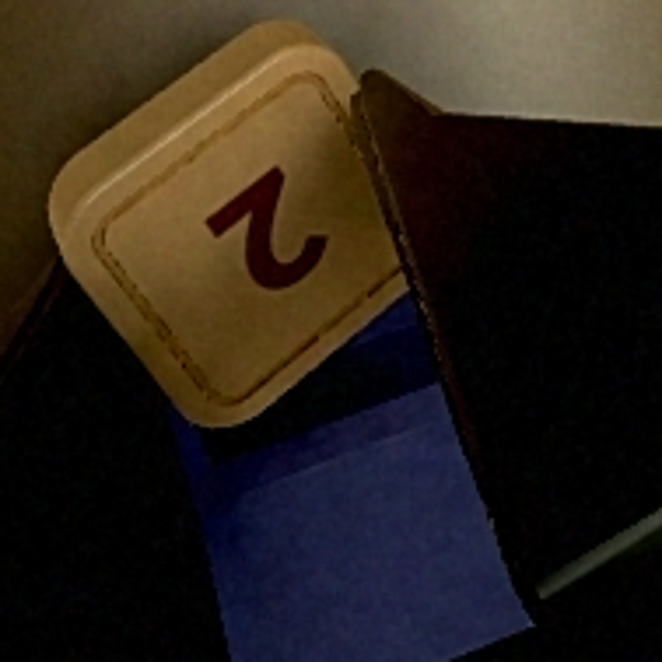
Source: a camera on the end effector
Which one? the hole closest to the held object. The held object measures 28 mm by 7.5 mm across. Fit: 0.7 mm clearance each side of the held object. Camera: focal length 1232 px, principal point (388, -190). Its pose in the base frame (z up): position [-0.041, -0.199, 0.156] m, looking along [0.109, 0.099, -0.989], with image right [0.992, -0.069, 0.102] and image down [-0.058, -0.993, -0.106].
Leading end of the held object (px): (326, 326)
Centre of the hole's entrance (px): (331, 388)
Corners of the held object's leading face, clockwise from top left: (205, 393), (412, 223), (447, 260), (230, 442)
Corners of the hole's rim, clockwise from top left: (189, 408), (454, 310), (477, 366), (195, 473)
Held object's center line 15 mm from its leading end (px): (247, 213)
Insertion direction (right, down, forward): [0.24, 0.92, 0.30]
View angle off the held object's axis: 52°
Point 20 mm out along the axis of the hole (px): (279, 228)
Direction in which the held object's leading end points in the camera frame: [0.45, 0.82, 0.35]
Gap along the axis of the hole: 14 mm
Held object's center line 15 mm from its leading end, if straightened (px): (284, 192)
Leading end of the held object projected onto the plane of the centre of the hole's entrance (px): (363, 441)

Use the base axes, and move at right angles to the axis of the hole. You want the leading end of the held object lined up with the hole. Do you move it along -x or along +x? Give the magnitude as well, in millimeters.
3 mm -x

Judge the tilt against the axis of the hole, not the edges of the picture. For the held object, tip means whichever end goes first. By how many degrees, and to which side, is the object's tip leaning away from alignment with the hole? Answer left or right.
14 degrees, right

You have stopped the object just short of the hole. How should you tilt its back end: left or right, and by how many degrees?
Right, 14°

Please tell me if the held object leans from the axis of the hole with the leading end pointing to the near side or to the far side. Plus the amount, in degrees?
1° to the far side

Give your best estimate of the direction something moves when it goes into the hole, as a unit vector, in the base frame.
[0.22, -0.90, -0.37]

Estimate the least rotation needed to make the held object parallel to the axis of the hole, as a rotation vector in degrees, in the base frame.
[-3, 5, -13]

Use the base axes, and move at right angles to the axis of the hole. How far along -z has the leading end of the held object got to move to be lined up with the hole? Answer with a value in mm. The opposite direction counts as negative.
8

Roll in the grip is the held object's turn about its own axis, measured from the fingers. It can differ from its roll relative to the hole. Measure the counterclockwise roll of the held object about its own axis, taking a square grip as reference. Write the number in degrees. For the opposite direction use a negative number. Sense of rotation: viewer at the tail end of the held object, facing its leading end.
13

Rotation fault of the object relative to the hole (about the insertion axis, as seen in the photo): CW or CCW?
CCW

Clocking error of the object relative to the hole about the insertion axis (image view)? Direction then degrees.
CCW 13 deg

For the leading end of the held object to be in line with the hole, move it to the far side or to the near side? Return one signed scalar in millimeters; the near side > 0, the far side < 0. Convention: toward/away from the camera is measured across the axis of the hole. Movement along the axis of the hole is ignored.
-8

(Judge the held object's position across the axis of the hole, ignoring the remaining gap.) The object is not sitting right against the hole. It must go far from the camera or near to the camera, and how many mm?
Far from the camera, by 8 mm.

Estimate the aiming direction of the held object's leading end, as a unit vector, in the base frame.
[0.44, -0.81, -0.39]
